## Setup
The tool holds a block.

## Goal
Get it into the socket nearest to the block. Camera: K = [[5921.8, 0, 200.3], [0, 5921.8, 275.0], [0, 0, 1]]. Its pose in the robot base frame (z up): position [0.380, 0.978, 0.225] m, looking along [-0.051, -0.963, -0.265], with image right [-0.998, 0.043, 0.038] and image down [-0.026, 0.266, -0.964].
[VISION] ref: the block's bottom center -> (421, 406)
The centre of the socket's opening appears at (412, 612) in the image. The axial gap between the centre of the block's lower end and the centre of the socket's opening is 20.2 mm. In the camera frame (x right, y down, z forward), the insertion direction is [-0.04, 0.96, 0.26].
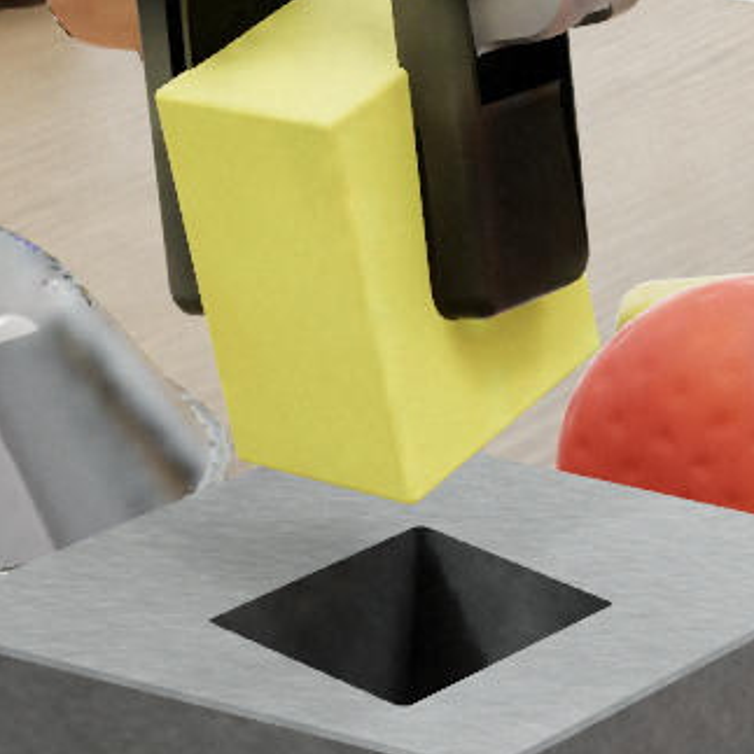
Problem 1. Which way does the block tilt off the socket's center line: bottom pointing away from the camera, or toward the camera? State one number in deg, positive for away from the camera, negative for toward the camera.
5

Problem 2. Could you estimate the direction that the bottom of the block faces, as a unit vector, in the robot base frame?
[-0.25, -0.06, -0.97]

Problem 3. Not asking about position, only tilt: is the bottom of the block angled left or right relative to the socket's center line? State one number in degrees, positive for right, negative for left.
14

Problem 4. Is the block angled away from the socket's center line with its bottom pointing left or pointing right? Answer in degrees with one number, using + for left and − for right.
-14

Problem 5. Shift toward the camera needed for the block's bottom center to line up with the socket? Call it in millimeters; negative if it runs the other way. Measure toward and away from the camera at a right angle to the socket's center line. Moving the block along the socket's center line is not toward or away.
5.7

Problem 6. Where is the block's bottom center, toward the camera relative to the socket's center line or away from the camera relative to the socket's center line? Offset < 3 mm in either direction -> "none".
Away

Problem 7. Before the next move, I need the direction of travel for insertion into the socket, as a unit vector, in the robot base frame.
[0.00, 0.00, -1.00]

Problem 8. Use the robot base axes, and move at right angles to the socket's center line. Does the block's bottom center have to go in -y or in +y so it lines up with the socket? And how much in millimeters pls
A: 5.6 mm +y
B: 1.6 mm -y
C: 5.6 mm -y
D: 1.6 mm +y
A

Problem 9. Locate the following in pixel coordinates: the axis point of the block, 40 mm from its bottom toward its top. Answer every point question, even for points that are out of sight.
(341, 38)

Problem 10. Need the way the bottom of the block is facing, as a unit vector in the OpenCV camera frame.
[0.21, 0.92, 0.32]

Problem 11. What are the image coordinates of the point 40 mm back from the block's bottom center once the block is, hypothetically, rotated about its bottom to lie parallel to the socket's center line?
(440, 23)

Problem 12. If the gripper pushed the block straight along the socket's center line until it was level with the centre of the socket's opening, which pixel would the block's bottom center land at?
(411, 594)

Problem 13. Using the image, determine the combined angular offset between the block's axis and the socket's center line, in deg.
15°
